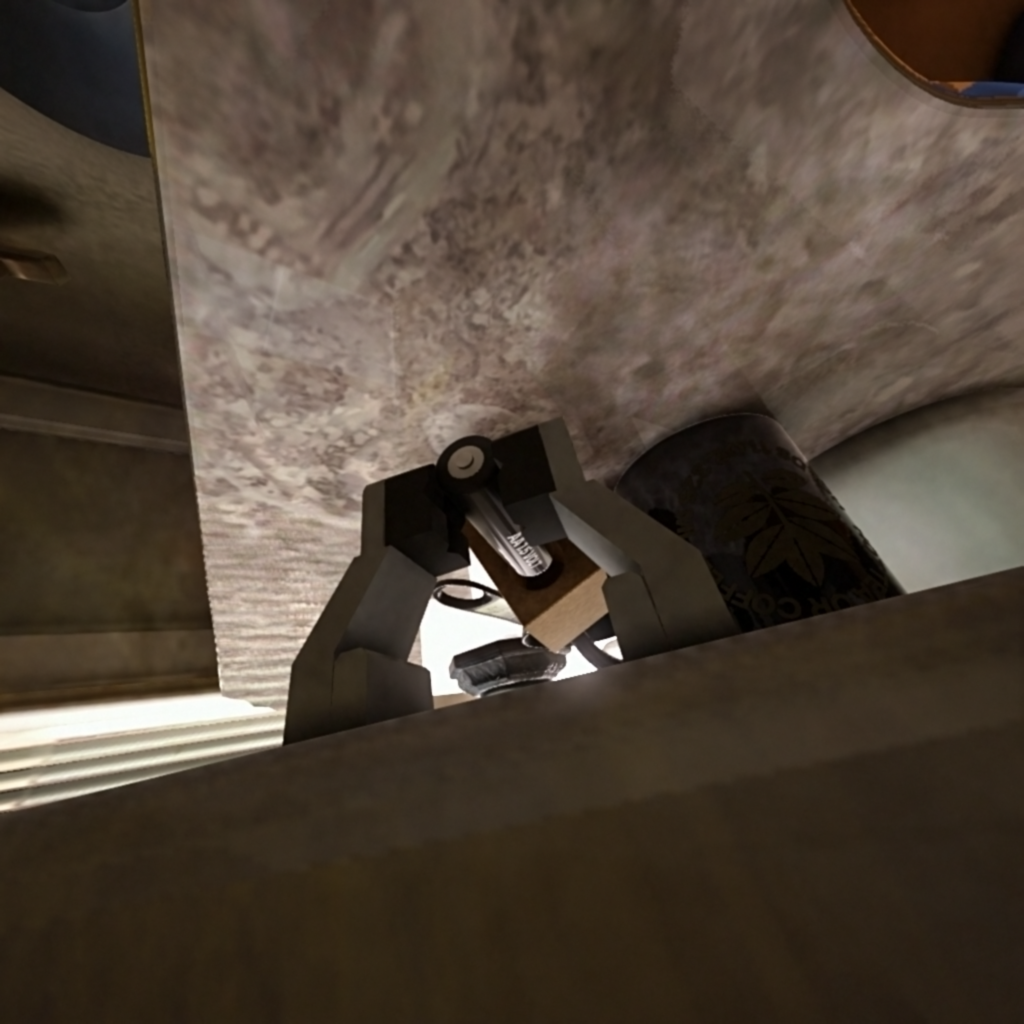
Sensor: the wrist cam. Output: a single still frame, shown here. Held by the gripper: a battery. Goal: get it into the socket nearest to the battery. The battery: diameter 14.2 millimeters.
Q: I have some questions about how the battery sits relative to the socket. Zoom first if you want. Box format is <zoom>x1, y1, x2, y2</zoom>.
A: <zoom>400, 460, 590, 650</zoom>
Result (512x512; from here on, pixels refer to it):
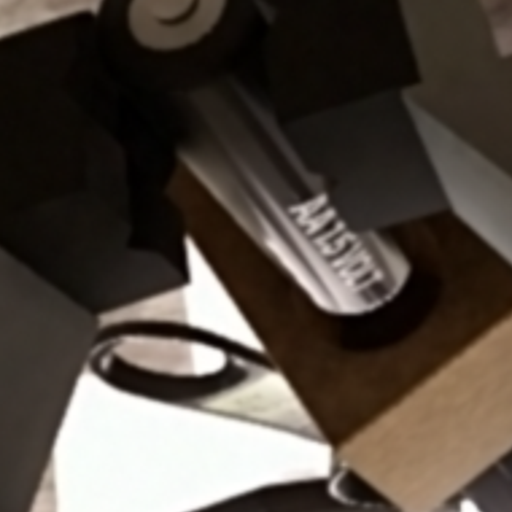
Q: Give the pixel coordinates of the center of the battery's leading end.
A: (353, 254)
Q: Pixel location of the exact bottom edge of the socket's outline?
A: (367, 351)
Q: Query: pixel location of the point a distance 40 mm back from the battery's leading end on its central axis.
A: (223, 71)
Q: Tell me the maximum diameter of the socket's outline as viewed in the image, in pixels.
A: 157 px
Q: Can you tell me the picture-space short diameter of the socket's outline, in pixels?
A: 142 px
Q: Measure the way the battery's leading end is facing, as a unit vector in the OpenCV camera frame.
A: [0.30, 0.46, 0.84]
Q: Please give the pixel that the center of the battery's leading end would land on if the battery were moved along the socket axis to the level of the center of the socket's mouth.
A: (358, 262)
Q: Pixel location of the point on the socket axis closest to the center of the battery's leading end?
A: (360, 267)
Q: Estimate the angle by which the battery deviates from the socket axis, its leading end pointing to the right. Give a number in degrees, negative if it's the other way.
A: 0.6
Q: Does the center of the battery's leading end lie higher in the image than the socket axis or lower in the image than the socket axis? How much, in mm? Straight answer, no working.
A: Higher, 1.7 mm
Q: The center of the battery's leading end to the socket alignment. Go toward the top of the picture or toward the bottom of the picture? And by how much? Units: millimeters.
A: Down, 1.7 mm
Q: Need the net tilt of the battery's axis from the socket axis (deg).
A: 0.6°
